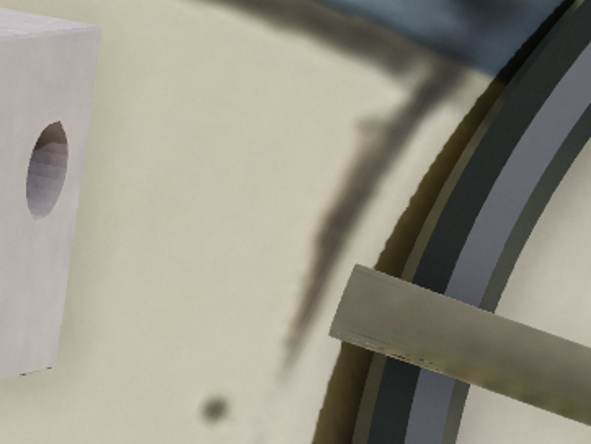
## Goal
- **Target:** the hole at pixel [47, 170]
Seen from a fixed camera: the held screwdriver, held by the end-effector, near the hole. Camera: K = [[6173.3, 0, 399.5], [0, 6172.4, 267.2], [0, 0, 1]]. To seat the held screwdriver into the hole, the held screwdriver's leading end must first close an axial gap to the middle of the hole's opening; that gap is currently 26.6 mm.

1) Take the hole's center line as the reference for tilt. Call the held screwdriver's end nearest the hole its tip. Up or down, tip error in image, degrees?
Up 7.4°

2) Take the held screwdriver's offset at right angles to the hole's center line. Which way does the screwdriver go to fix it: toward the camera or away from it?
Toward the camera, 5.0 mm.

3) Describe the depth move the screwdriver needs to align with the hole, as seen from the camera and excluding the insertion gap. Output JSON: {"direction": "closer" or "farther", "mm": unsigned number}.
{"direction": "closer", "mm": 5.0}

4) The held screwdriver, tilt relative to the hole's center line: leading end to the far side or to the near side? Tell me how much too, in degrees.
far side, 3.6°
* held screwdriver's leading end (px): (342,299)
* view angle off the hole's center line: 67.3°
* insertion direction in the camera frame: [-0.93, -0.18, 0.33]
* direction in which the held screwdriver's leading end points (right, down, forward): [-0.87, -0.30, 0.39]
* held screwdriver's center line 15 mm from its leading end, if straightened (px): (508,332)
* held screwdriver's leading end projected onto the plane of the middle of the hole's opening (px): (56,241)
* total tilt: 8.2°
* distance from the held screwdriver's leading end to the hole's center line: 7.7 mm
